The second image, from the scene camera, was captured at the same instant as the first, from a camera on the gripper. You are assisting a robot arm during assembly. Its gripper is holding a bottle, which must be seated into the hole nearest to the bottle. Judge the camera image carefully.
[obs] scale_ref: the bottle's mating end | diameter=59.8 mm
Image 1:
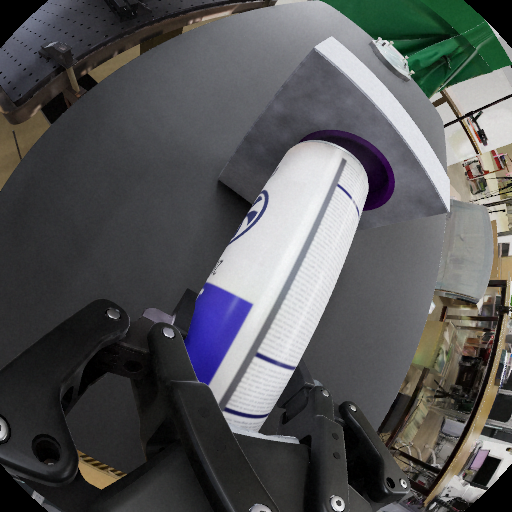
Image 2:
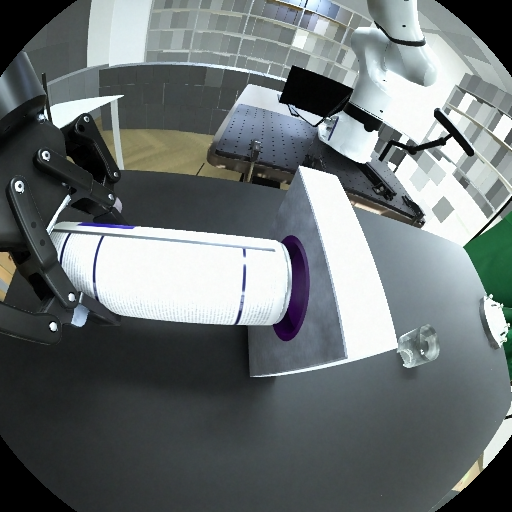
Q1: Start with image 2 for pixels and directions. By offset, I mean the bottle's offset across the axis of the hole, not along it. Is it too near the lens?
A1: No
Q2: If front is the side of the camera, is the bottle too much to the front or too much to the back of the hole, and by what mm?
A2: Too much to the back, 9.8 mm.
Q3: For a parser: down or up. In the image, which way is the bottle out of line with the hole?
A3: up
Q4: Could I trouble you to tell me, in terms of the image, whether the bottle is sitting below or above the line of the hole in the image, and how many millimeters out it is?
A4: Above, 3.2 mm
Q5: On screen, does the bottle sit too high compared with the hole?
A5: Yes
